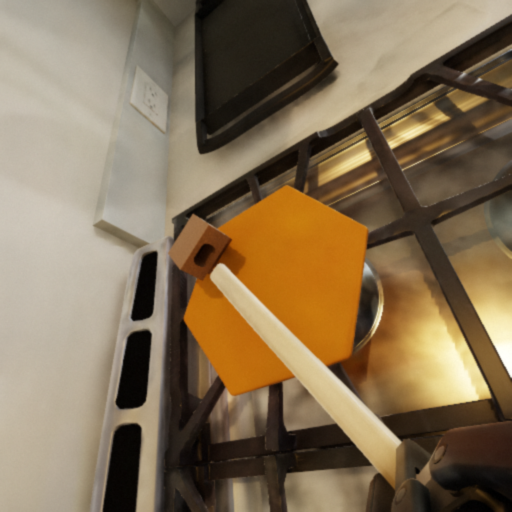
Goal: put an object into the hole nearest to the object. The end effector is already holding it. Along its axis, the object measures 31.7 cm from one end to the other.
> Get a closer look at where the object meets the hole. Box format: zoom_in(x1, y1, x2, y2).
zoom_in(190, 220, 290, 320)
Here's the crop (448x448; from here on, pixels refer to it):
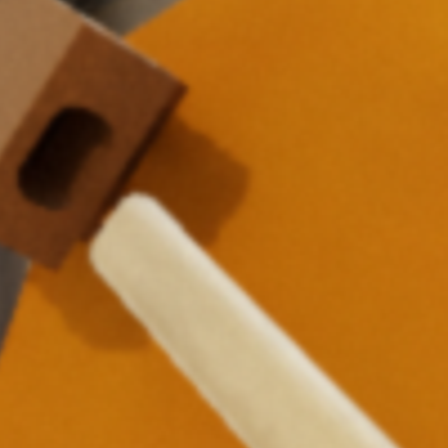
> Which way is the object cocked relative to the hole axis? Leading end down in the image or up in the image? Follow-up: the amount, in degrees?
up, 11°
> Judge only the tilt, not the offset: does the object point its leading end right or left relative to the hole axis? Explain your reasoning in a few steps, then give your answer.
Leading end at [116, 225]
50 mm back along its center line: [273, 392]
If it were straight, that would be at [241, 347]
The difference has a component of 36.8 px right
At about 6.38 px/mm, that's 36.8 / 6.38 = 5.8 mm
Its back end leans asin(5.8 / 50) = 7° that way, so its leading end points left
=> left
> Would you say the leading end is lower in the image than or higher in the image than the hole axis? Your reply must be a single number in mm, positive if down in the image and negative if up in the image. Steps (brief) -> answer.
Leading end at [116, 225], hole at [65, 158]
Gap along the axis ≈ 19.9 mm
Pushed straight in, it lands at [78, 187]
Its miss has a component of 30.4 px down in the image
Scale that way ≈ 5.11 px/mm
Offset = 30.4 / 5.11 = 5.9 mm
=> 5.9
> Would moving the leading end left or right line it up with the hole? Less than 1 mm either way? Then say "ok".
left
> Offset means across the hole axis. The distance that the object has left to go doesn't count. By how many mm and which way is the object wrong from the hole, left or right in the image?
2.1 mm right
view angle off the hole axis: 26°
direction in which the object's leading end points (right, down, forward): [-0.55, -0.46, 0.69]
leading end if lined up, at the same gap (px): [103, 195]
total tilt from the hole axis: 13°
